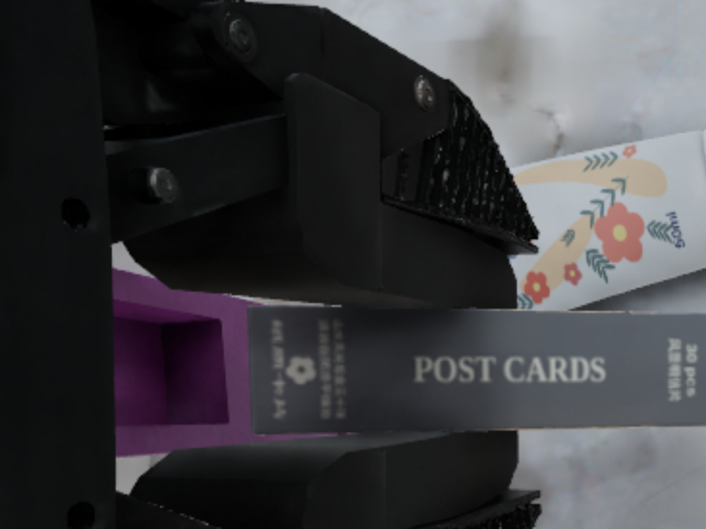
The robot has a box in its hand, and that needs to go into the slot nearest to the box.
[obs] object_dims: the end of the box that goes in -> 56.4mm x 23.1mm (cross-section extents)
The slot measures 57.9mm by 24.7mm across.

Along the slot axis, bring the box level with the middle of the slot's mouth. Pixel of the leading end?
(150, 380)

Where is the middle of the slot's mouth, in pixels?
(147, 364)

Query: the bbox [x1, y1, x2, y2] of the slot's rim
[33, 283, 229, 427]

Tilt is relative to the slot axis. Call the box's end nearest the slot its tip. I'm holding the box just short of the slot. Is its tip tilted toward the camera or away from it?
Toward the camera.

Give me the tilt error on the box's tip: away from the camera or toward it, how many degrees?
Toward the camera, 17°

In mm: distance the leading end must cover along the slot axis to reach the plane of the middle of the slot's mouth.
24.9 mm

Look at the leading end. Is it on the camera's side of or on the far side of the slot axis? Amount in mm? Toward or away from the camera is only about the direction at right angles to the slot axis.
Far side, 0.5 mm

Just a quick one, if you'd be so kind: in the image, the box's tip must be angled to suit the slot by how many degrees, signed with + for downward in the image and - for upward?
+5°

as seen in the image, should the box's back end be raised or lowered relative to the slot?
it should be raised.

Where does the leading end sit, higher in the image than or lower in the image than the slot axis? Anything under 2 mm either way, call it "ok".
Lower

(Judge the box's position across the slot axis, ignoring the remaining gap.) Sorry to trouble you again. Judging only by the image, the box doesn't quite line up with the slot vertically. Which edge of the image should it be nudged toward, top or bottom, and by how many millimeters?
Top, 3.1 mm

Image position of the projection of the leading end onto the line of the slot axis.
(270, 355)

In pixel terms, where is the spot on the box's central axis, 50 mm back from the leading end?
(523, 370)

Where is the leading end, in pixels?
(273, 370)

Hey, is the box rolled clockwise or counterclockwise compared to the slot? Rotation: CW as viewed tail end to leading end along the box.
Counterclockwise
